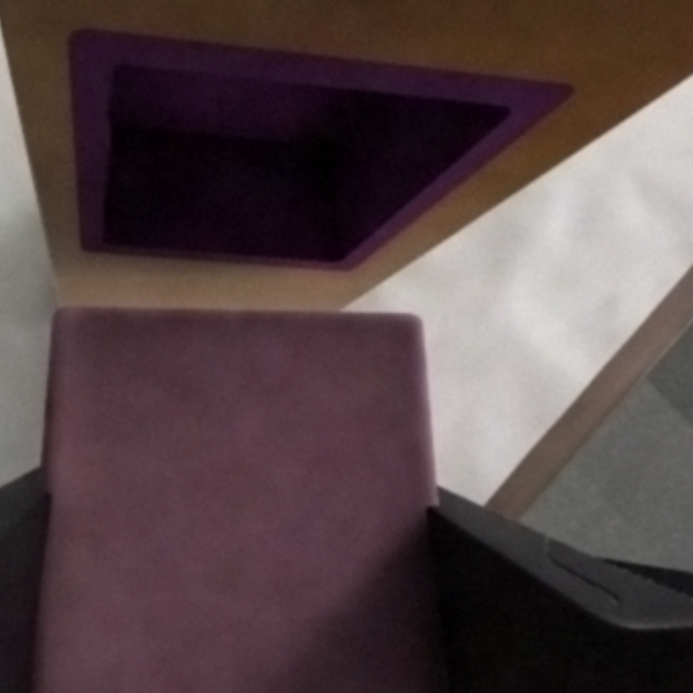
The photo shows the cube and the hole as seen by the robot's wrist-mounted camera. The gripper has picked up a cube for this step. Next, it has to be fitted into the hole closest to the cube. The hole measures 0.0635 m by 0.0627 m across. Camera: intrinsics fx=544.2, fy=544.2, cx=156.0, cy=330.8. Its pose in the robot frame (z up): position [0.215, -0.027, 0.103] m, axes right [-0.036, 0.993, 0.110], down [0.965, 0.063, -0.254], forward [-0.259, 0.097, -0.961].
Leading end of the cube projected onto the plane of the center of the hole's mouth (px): (222, 227)

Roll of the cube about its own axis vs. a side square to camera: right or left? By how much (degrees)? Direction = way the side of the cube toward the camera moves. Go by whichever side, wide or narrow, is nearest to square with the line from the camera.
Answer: 4° right
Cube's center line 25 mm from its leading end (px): (221, 462)
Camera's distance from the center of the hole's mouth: 11.6 cm

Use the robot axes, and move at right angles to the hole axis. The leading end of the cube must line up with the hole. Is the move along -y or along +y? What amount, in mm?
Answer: 4 mm +y
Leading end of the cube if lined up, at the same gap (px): (260, 326)
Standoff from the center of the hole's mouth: 28 mm

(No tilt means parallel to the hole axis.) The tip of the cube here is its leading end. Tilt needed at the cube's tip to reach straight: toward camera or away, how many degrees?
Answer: Away, 2°

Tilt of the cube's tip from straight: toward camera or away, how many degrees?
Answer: Toward, 2°
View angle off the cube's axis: 78°
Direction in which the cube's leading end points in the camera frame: [0.03, -0.97, 0.23]

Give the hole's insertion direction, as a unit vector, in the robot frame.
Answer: [-1.00, 0.00, 0.00]

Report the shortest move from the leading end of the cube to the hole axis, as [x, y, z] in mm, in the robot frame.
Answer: [0.0, 3.8, 16.7]

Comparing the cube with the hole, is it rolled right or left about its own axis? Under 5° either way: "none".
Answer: Left

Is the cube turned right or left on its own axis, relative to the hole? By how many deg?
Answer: 9° left
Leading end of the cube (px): (221, 345)

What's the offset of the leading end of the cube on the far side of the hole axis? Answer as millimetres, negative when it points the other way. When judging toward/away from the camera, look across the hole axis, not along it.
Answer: 15
